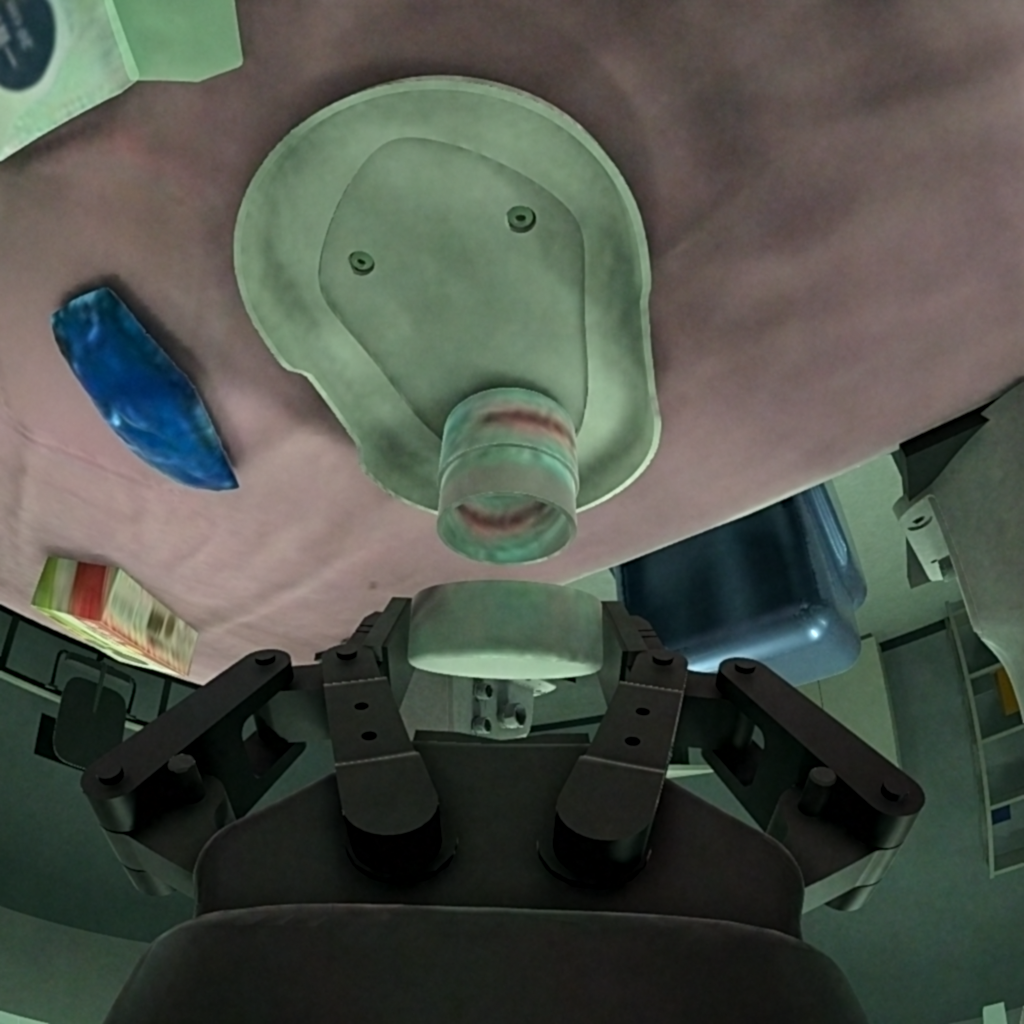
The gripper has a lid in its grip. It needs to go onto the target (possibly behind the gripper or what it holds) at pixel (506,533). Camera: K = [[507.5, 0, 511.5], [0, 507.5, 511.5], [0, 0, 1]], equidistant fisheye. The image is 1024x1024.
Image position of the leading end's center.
(506, 605)
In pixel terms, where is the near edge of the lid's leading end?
(507, 579)
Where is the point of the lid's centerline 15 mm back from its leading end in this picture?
(505, 656)
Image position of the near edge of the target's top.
(507, 492)
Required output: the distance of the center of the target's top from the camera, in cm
16.3 cm
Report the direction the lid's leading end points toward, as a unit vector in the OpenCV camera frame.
[0.03, -0.91, 0.41]
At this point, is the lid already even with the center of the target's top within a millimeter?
No
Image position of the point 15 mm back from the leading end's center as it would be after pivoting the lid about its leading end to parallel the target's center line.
(505, 654)
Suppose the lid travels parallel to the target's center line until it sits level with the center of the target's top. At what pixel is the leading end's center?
(508, 530)
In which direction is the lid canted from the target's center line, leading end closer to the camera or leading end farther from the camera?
Closer
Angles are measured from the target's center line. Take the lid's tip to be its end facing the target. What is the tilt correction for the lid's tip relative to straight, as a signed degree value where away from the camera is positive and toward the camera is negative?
+9°
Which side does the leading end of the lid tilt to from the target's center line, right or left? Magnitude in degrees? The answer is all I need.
0°
